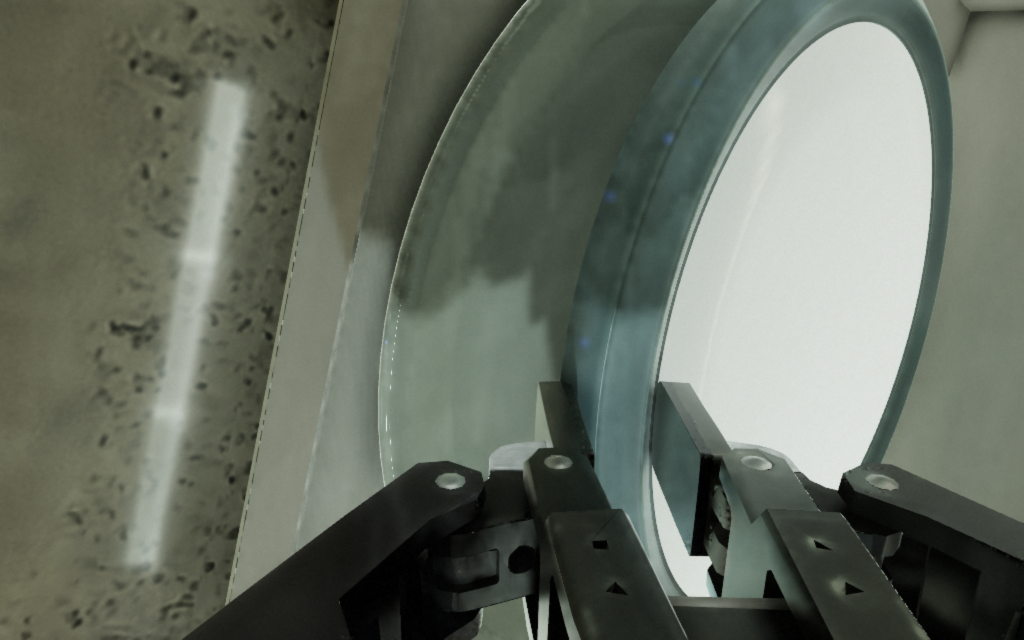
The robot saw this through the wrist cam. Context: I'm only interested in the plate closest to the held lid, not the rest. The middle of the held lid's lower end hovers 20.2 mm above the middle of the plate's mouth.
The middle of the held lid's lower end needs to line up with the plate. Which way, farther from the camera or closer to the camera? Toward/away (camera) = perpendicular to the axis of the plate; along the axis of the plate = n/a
Closer

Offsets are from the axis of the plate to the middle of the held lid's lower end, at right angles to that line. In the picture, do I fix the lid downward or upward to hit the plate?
Fix it downward in the picture.

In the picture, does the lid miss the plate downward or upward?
It misses upward in the picture.

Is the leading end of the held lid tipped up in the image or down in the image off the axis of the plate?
Down

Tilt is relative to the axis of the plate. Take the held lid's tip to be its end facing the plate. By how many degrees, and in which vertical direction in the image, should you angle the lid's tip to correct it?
4° up

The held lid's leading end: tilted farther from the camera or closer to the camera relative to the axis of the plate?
Closer

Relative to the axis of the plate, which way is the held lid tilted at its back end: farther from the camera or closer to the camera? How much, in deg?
Farther, 4°
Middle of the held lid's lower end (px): (784, 309)
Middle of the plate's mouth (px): (720, 318)
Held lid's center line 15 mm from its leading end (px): (829, 319)
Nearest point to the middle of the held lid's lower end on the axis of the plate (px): (772, 335)
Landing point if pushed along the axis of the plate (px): (732, 293)
